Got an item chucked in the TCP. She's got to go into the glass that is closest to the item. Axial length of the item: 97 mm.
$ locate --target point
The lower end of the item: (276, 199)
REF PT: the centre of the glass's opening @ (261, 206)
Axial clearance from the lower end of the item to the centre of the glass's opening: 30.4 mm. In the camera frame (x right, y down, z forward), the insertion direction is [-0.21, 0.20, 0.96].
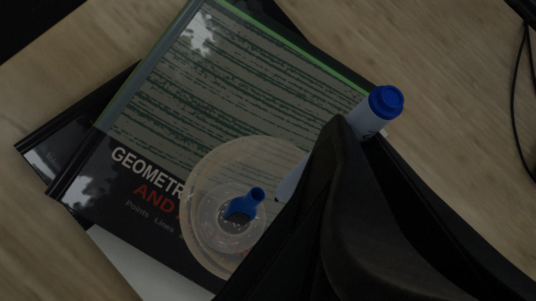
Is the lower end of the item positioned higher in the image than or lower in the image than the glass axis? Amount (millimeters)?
higher, 1 mm
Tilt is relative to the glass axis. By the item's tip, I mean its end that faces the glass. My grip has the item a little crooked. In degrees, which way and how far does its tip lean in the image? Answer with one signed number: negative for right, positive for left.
6.7°
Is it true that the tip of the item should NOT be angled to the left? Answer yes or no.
yes
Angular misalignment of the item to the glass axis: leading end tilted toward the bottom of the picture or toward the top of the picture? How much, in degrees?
down, 12.3°
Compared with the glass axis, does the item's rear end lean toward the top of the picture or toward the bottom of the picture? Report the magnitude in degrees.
up, 12.3°
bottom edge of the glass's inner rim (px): (261, 278)
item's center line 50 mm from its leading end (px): (321, 159)
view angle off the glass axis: 11.7°
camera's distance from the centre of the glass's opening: 23.0 cm
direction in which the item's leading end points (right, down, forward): [-0.31, 0.39, 0.86]
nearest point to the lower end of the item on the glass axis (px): (274, 202)
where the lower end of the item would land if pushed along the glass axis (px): (263, 204)
